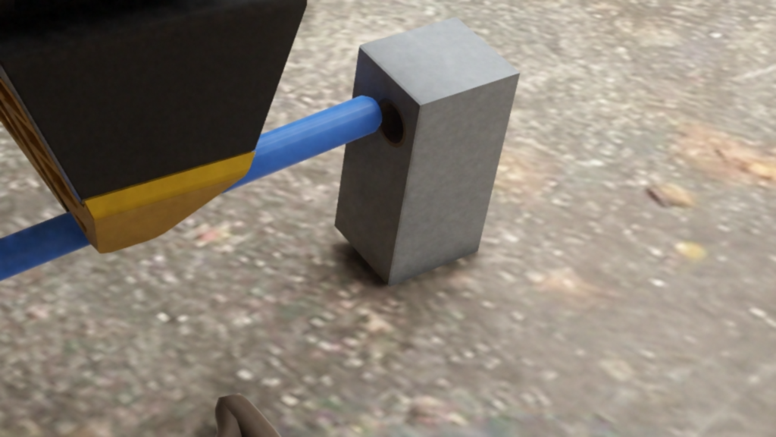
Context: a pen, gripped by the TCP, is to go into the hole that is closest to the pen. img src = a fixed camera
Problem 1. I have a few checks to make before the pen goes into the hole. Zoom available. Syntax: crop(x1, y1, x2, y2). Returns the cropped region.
crop(310, 30, 470, 190)
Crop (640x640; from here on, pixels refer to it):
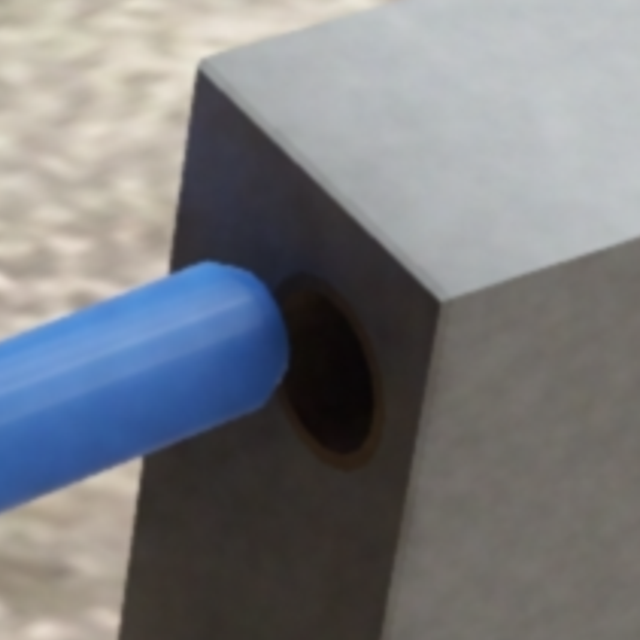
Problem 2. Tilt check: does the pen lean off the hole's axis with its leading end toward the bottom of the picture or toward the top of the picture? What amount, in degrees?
Up, 3 degrees
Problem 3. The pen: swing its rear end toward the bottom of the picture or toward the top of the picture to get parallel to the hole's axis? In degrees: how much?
Up, 3 degrees
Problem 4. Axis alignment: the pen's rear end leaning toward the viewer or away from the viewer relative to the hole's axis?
Away
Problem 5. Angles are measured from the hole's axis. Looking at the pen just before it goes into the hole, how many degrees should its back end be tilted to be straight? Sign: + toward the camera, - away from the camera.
+3°
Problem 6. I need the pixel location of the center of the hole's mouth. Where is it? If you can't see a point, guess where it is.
[324, 372]
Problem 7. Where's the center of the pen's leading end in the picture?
[255, 325]
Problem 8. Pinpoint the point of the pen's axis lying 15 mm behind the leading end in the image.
[39, 411]
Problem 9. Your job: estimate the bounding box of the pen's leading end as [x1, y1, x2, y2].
[213, 256, 297, 394]
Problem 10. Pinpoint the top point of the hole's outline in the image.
[297, 289]
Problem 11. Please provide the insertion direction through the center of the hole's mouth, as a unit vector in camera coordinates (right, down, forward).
[0.81, -0.30, 0.49]
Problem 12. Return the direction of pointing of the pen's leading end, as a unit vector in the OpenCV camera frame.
[0.82, -0.36, 0.45]
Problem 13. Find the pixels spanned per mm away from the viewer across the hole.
8.9
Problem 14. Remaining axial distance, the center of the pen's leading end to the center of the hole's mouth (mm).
2.4 mm
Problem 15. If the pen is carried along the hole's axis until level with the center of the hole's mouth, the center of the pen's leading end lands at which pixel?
[288, 314]
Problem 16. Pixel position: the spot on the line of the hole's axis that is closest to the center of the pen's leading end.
[291, 383]
